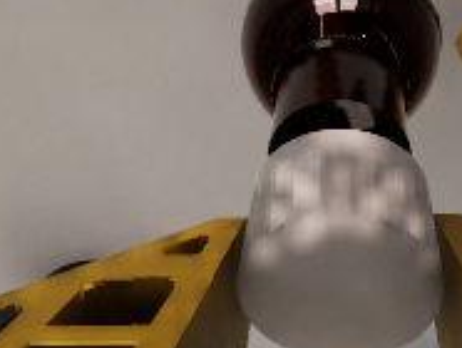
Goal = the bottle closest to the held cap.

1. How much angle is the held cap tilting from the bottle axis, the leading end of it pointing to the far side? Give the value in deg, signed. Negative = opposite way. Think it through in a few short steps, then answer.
If it were straight, the held cap would be seen about 45° from end-on
It's seen about 44° from end-on
Its rear end leans 45 - 44 = 1° to the near side, so its leading end points to the far side
Answer: +1

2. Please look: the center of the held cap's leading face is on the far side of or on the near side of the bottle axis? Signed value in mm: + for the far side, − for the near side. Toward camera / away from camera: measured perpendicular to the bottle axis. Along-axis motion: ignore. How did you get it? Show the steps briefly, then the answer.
Leading end at (340, 199), bottle at (339, 158)
Gap along the axis ≈ 7.2 mm
Pushed straight on, it lands at (341, 170)
Its miss has a component of 11.4 px to the far side
Scale that way ≈ 4.22 px/mm
Offset = 11.4 / 4.22 = 2.7 mm
Answer: +2.7

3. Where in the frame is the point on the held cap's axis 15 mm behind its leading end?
(340, 272)

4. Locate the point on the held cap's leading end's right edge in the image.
(429, 200)

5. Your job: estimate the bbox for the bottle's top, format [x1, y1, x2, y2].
[267, 99, 411, 210]

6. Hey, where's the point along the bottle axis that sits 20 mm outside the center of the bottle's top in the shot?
(338, 249)

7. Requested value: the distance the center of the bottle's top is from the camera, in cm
10.1 cm

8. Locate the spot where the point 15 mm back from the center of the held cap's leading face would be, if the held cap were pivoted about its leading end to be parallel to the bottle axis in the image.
(340, 274)

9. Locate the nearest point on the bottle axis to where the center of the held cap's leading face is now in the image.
(339, 187)
